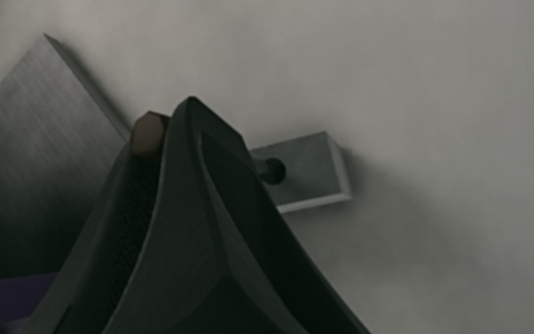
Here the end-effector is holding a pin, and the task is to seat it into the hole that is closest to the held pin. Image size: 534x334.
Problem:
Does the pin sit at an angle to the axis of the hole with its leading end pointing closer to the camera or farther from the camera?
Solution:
Closer

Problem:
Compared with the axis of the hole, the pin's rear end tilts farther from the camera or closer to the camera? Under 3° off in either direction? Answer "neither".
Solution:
Farther

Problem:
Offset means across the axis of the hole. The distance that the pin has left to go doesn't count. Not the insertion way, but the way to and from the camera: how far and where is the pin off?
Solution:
1.6 mm too far from the camera

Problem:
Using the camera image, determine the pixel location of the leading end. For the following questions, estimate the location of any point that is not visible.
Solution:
[266, 168]

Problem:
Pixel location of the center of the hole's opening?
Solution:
[272, 171]

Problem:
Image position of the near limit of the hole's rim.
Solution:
[285, 176]

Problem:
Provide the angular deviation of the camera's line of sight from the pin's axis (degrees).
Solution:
30

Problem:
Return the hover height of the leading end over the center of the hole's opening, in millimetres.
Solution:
2.7

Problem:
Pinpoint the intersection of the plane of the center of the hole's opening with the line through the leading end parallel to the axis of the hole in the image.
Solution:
[268, 169]
